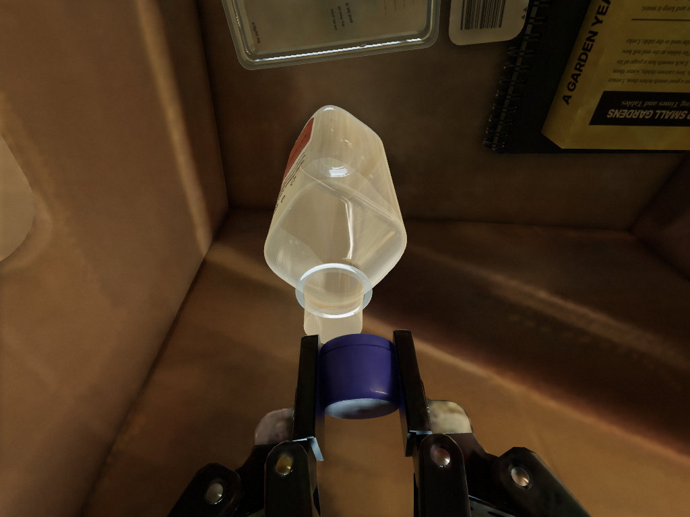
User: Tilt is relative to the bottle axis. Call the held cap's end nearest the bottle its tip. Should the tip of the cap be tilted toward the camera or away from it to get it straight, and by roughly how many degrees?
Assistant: Away from the camera, 10°

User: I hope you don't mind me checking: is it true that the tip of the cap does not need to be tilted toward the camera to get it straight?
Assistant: Yes

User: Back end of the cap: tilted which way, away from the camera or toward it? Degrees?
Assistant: Away from the camera, 10°

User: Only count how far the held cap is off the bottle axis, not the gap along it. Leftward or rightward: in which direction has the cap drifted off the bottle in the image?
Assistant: Rightward

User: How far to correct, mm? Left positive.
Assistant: 9 mm

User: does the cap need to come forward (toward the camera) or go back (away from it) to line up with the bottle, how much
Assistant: forward, 6 mm

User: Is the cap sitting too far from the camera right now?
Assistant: Yes
